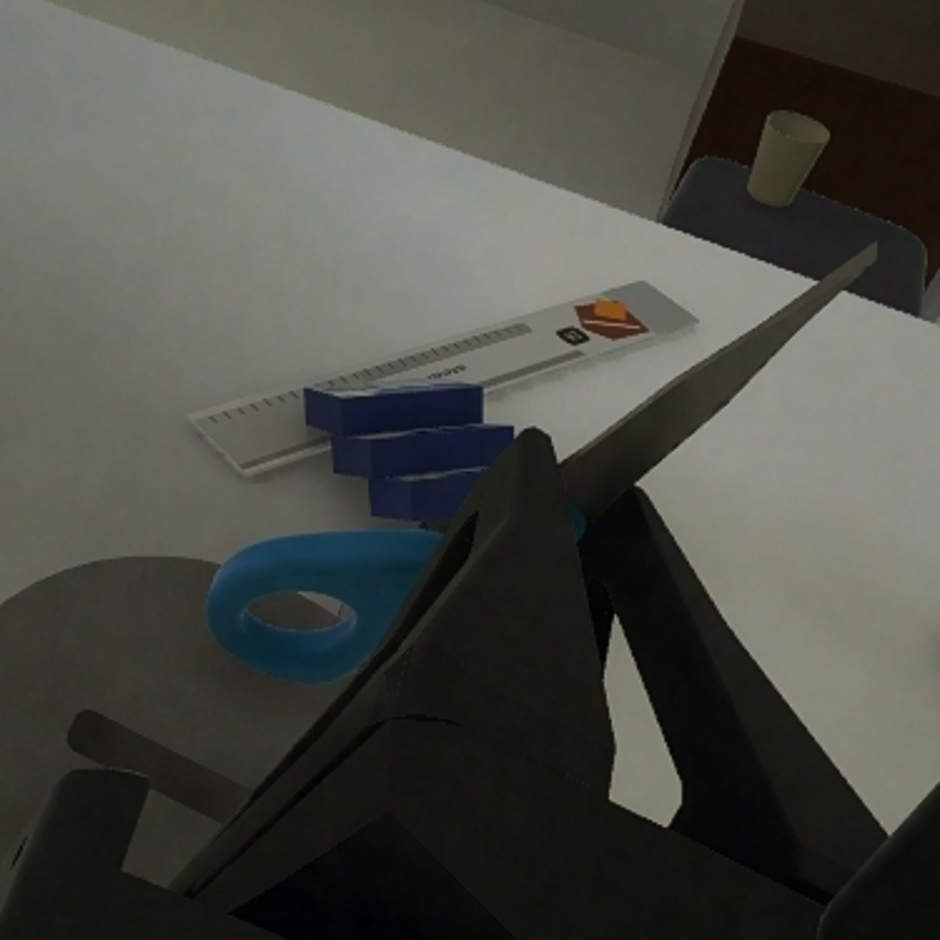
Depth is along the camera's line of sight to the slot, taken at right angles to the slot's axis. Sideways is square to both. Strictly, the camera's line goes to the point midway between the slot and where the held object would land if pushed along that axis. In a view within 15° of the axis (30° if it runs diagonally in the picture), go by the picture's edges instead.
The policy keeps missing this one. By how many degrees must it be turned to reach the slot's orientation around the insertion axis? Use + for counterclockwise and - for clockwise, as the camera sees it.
-6.1°
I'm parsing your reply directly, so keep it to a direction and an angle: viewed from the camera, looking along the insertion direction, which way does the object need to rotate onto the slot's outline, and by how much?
clockwise 6.1°
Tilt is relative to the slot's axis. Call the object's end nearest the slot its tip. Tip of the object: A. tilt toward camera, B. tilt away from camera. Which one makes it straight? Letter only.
A
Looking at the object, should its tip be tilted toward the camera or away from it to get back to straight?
toward
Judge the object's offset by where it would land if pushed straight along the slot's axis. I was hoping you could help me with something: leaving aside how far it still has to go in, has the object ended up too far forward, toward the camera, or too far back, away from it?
back
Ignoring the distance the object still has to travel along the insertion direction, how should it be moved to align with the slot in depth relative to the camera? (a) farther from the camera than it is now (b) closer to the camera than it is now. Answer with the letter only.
b
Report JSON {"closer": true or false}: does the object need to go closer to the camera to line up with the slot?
{"closer": true}
